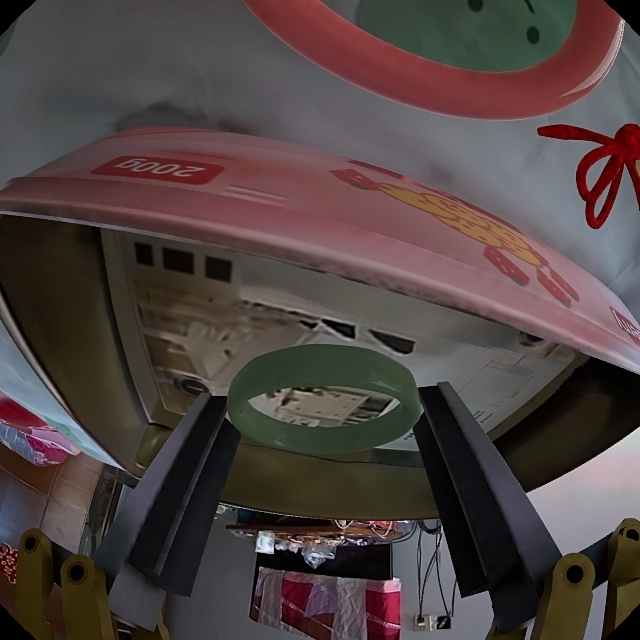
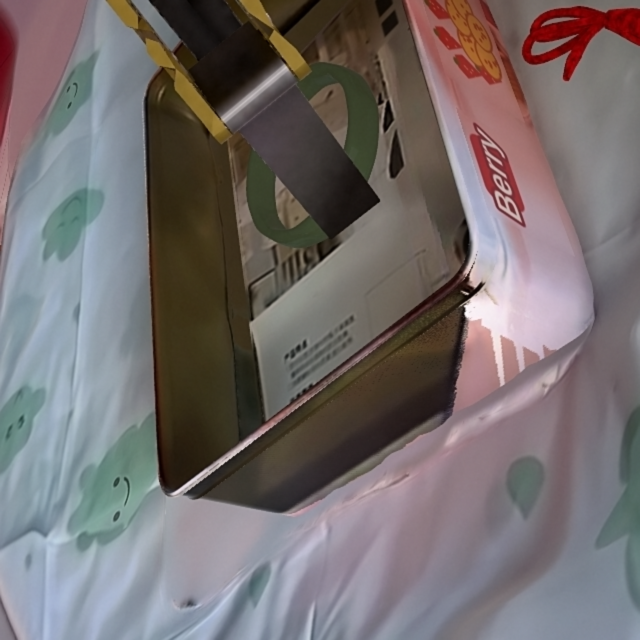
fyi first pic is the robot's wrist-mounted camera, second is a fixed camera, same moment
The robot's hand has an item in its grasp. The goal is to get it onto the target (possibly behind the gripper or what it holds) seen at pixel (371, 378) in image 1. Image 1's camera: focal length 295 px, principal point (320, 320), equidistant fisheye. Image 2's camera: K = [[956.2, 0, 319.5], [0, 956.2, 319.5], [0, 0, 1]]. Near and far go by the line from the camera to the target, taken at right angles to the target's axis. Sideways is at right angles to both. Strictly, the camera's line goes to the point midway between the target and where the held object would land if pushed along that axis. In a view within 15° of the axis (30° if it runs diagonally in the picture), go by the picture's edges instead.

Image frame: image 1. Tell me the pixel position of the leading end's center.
(324, 397)
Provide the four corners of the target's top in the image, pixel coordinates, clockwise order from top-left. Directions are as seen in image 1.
(114, 140), (620, 308), (455, 454), (164, 409)
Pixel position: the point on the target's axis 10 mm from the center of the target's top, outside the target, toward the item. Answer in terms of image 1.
(373, 400)
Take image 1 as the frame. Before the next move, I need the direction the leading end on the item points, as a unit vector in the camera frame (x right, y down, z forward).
[0.01, -0.74, 0.67]
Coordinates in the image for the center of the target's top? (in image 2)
(355, 193)
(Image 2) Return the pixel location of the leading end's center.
(322, 160)
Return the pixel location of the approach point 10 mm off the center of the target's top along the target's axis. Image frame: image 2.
(335, 184)
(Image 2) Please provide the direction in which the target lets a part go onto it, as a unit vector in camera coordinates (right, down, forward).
[0.76, 0.28, 0.58]
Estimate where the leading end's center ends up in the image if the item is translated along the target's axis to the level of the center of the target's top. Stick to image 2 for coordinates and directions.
(338, 168)
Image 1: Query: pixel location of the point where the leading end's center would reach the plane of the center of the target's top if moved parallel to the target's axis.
(324, 378)
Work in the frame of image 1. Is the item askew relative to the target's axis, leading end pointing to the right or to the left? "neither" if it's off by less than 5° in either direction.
neither
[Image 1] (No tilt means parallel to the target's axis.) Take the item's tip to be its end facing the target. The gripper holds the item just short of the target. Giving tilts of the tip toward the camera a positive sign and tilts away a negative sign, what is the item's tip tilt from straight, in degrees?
+5°
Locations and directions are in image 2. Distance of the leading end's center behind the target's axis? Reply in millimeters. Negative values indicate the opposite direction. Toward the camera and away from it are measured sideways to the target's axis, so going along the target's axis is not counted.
17.4
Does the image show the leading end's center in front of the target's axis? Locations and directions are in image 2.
no
